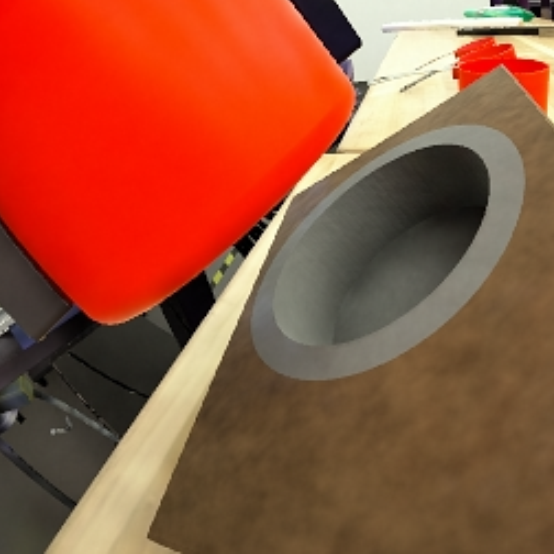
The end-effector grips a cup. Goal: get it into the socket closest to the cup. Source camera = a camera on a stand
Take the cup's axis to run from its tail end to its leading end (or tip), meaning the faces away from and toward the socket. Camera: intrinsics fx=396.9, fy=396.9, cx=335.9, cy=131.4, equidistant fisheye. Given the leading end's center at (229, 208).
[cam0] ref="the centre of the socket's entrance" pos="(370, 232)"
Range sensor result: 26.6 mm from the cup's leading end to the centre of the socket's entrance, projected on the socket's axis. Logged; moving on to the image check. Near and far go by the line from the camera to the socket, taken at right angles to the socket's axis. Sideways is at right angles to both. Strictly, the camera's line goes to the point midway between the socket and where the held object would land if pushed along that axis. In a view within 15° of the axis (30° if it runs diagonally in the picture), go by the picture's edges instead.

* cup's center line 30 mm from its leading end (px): (105, 54)
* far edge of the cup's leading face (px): (229, 188)
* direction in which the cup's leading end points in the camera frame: [0.62, 0.77, 0.15]
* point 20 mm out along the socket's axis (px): (308, 161)
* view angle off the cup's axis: 82.8°
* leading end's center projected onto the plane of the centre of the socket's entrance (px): (340, 315)
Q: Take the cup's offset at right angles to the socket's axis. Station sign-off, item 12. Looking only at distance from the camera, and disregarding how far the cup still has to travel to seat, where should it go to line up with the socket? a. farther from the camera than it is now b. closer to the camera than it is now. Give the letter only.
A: a
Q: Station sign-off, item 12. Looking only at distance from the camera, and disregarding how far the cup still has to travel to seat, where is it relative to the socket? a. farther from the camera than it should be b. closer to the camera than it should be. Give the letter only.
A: b
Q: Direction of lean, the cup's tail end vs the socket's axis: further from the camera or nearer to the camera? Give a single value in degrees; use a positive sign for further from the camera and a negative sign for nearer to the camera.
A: 4.9
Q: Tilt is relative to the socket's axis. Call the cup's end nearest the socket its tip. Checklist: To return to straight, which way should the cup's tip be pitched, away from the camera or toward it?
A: The tip should be pitched 4.9° away from the camera.
